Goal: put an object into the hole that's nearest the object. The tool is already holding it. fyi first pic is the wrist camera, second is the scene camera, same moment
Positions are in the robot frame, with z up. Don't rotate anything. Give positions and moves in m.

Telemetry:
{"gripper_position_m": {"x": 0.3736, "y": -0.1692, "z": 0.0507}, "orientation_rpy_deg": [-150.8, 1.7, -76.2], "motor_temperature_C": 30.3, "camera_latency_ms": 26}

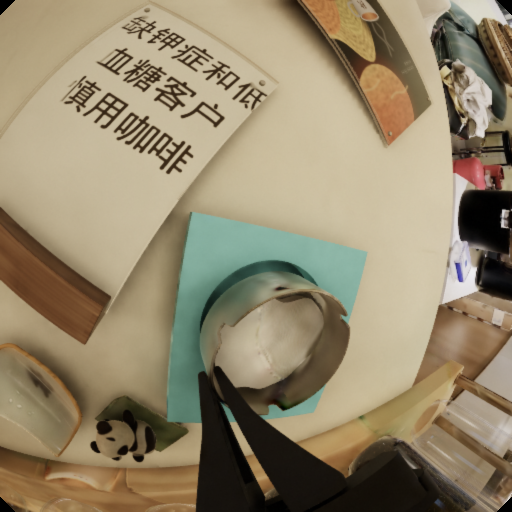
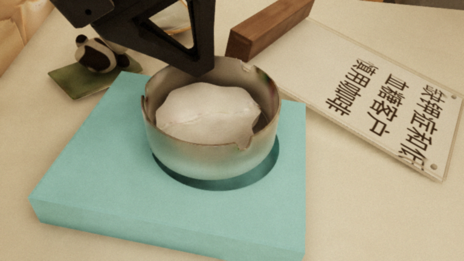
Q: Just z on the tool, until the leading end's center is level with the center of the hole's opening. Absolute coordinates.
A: {"x": 0.3736, "y": -0.1692, "z": 0.0457}
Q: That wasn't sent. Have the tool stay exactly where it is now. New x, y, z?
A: {"x": 0.3736, "y": -0.1692, "z": 0.0507}
